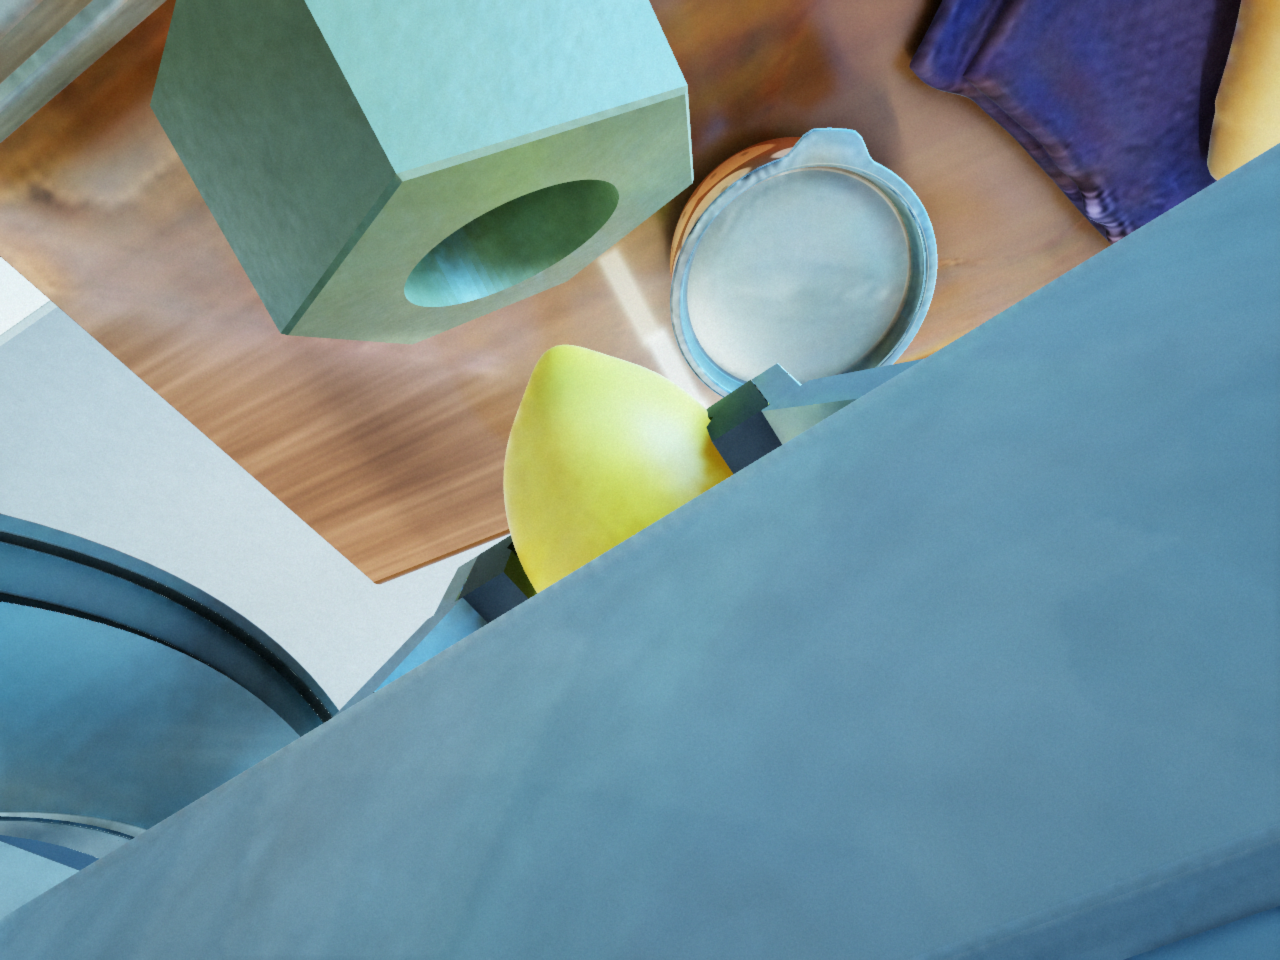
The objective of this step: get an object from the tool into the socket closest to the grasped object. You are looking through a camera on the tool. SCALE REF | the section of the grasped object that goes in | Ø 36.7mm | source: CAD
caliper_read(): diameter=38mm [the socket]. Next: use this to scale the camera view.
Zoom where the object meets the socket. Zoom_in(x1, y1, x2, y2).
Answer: zoom_in(260, 40, 770, 550)
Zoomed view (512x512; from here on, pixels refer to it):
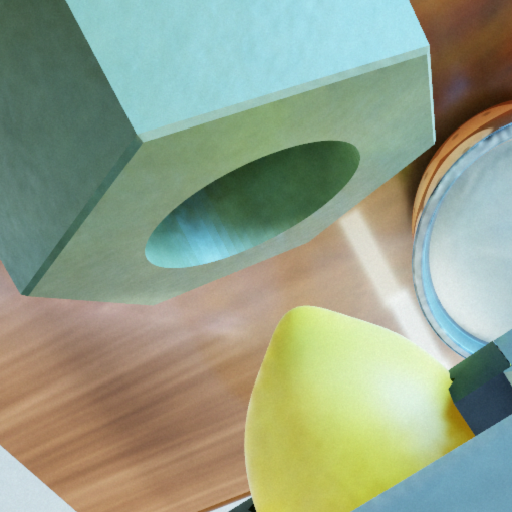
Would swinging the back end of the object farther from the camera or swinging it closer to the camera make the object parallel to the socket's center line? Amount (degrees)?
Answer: 2 degrees farther
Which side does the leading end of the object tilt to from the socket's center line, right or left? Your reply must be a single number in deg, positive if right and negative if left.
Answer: 1
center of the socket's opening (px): (256, 210)
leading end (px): (293, 309)
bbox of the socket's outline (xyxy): [145, 140, 360, 267]
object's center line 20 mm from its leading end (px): (346, 417)
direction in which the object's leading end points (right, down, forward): [-0.44, -0.89, -0.08]
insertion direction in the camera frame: [-0.45, -0.88, -0.12]
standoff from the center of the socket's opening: 16.6 mm
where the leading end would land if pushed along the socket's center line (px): (245, 216)
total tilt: 2 degrees
